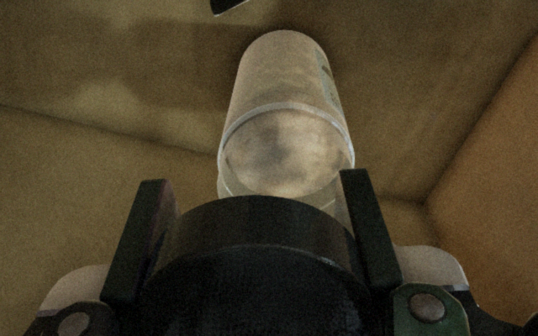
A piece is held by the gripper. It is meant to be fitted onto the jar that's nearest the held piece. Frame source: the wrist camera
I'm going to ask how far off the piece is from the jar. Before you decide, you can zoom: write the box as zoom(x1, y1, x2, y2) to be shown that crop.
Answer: zoom(30, 26, 340, 336)
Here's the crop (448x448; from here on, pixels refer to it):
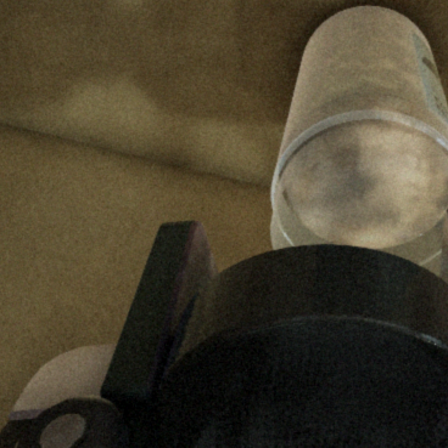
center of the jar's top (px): x=370, y=238
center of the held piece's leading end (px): x=329, y=357
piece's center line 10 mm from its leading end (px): x=326, y=417
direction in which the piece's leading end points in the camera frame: [0.01, -0.59, 0.81]
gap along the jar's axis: 31.4 mm
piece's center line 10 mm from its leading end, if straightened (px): x=326, y=416
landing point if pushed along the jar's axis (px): x=334, y=229

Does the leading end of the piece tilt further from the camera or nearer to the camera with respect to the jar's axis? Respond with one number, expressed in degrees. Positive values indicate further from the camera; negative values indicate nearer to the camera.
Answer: -1.3

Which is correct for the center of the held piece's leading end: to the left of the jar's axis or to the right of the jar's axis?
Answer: left

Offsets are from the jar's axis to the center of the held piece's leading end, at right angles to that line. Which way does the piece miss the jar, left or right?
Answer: left

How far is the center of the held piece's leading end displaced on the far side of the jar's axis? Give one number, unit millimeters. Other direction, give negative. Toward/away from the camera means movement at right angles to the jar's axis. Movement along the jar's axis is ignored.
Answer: -2.3

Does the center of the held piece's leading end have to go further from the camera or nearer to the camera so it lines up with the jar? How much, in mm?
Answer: further, 2.3 mm
